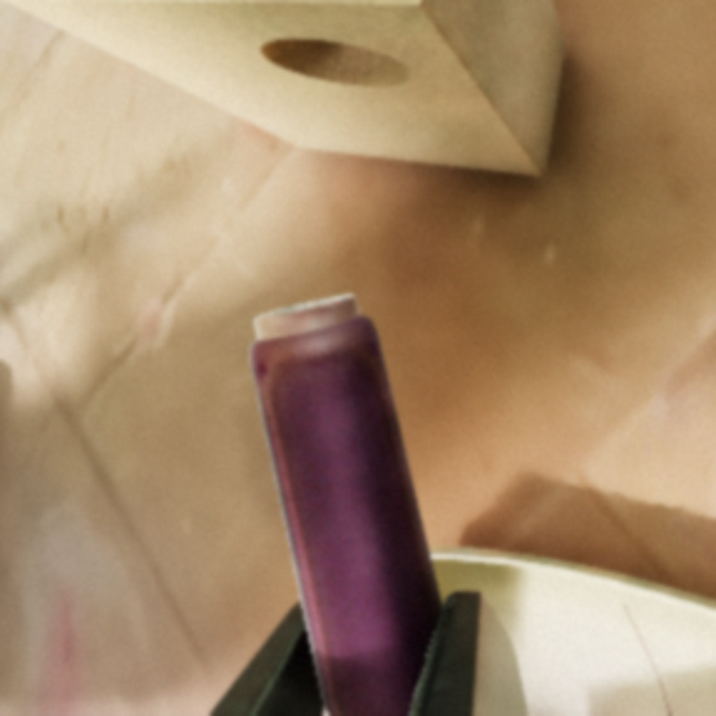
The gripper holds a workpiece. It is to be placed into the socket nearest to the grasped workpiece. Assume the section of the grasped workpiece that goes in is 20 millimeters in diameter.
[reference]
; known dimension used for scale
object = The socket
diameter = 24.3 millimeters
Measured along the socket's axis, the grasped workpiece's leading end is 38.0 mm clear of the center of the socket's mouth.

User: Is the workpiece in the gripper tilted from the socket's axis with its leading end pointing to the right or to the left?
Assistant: left
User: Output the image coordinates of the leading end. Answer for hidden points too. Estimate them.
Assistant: [304, 305]
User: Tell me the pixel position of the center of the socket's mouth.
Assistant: [336, 64]
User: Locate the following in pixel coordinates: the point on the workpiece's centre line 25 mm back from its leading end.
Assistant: [342, 470]
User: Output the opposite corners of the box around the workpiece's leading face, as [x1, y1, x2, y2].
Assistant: [253, 293, 355, 318]
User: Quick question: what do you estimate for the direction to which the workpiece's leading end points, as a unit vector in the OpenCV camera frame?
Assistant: [-0.22, -0.97, 0.10]
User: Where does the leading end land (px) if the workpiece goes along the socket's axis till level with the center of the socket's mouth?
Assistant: [348, 66]
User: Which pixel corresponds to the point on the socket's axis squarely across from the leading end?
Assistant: [291, 303]
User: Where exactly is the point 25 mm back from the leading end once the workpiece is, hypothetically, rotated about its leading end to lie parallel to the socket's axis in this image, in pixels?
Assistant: [273, 471]
